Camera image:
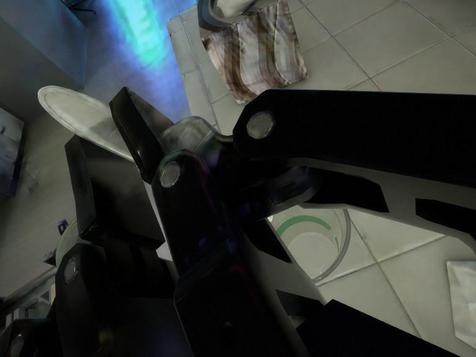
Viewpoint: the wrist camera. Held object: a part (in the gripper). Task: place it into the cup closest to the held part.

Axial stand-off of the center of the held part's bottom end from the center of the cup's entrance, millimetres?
35 mm
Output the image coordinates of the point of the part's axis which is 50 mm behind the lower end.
[237, 203]
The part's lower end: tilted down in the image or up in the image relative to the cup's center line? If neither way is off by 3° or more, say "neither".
up
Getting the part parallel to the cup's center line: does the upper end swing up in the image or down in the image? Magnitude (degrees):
up, 7°
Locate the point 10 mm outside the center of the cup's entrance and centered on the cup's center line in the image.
[284, 221]
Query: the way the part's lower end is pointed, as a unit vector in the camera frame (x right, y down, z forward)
[0.44, 0.33, 0.84]
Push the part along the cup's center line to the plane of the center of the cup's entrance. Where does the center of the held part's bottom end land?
[282, 236]
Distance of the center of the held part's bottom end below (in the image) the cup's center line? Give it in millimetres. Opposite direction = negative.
8
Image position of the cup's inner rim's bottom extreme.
[292, 284]
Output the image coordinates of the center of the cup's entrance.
[287, 225]
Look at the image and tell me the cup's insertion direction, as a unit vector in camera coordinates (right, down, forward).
[0.38, 0.45, 0.81]
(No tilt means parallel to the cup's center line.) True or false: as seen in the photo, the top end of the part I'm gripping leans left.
True
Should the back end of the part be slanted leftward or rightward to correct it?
It should be slanted rightward.
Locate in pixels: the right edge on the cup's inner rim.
[346, 218]
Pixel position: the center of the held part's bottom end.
[269, 221]
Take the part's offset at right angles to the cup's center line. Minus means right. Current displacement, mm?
5 mm
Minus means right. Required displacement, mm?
-5 mm
